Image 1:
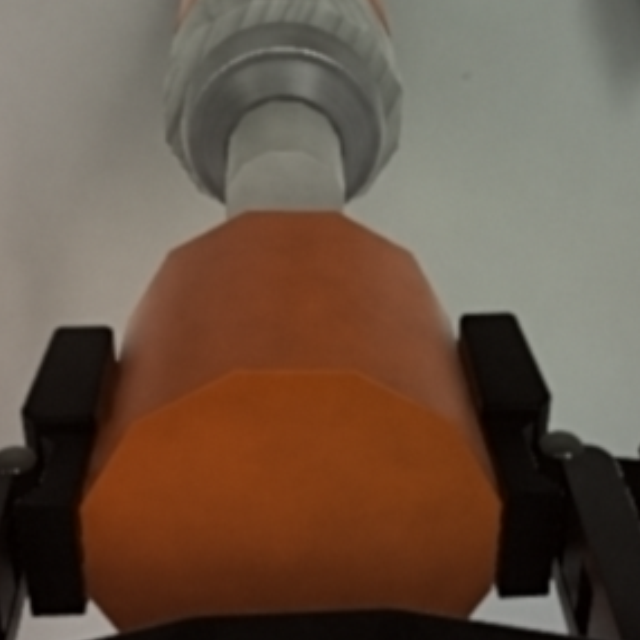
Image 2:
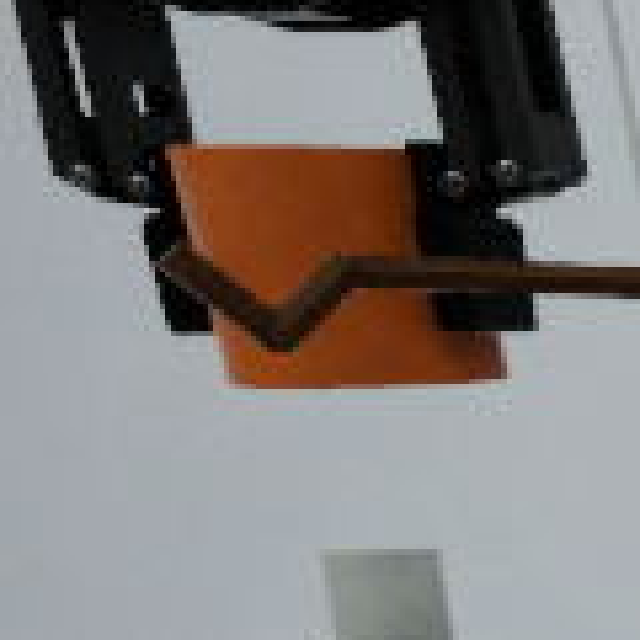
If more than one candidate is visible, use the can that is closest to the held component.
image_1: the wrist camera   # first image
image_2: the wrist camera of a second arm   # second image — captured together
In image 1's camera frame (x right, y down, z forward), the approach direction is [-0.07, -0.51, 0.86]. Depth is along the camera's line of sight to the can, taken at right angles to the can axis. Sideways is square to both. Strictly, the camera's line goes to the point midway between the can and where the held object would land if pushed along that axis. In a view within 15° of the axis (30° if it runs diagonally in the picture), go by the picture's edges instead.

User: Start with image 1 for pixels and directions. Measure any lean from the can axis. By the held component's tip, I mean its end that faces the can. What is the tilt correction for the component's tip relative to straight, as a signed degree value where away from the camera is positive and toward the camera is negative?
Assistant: -6°
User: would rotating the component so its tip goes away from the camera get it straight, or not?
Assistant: no
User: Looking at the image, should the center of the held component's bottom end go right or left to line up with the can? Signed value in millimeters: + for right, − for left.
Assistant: -0.4
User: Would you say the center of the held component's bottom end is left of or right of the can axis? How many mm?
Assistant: Right, 0.4 mm
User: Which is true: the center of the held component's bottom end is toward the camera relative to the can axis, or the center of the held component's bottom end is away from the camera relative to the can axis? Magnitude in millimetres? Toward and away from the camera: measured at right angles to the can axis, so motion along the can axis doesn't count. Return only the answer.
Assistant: Away, 6.7 mm
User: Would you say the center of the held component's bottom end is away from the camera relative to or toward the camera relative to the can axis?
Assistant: Away
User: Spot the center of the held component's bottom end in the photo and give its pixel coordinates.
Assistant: (290, 356)
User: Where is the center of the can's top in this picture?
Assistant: (285, 205)
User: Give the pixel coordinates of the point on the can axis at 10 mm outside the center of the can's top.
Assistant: (285, 238)
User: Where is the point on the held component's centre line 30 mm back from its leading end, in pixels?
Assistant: (292, 492)
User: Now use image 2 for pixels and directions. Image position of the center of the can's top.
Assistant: (379, 548)
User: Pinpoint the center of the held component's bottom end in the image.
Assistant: (374, 381)
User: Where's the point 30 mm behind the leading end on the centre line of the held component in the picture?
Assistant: (333, 209)
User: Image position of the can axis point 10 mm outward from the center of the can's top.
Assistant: (370, 493)
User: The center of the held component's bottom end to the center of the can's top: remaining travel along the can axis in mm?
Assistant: 30.2 mm
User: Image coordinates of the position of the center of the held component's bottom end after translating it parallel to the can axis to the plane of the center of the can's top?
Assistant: (403, 547)
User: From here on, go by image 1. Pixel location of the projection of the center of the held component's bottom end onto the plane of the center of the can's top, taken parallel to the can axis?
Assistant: (288, 244)
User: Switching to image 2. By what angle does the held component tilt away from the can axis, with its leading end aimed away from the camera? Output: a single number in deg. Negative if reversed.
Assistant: 5
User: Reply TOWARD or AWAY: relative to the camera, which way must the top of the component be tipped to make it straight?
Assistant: AWAY
